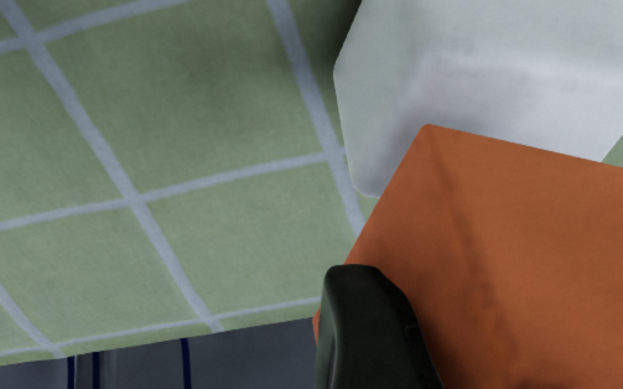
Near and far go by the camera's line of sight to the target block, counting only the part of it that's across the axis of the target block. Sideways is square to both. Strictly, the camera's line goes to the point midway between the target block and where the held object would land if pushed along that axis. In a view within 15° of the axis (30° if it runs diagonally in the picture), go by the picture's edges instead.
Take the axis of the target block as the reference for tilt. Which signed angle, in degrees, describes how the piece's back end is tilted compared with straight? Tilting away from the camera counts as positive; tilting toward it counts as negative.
-9°
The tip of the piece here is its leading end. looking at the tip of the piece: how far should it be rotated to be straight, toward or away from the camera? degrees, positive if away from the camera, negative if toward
-9°
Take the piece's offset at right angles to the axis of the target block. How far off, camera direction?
4.4 mm too close to the camera.
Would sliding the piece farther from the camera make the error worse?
No
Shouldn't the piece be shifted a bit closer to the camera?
No
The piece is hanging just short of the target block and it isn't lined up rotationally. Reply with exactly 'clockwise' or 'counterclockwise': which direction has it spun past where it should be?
clockwise
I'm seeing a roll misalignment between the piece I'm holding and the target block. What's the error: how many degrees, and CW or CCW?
6° CW
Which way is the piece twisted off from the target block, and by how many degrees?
Clockwise, 6°
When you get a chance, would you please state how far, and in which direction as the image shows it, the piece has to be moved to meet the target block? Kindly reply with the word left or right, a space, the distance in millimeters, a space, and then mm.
right 4.7 mm
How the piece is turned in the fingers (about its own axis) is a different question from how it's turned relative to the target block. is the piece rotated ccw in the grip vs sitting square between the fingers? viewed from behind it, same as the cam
no
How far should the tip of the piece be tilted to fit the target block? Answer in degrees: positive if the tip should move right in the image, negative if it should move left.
+5°
